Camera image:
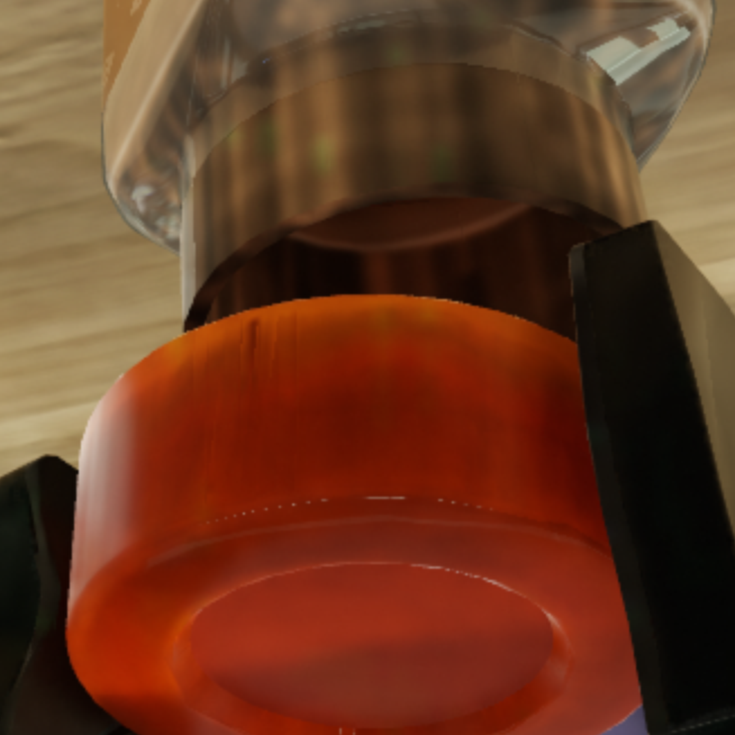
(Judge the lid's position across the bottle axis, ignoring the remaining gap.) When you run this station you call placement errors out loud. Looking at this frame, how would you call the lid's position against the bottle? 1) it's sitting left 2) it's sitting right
1
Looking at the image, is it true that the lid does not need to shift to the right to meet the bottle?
No
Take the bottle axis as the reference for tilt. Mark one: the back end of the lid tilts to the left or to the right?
left
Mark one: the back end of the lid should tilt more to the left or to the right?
right
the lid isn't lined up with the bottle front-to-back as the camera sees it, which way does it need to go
forward, toward the camera
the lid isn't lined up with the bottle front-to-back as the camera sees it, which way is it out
back, away from the camera
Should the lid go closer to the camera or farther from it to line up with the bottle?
Closer
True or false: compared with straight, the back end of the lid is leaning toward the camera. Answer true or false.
true
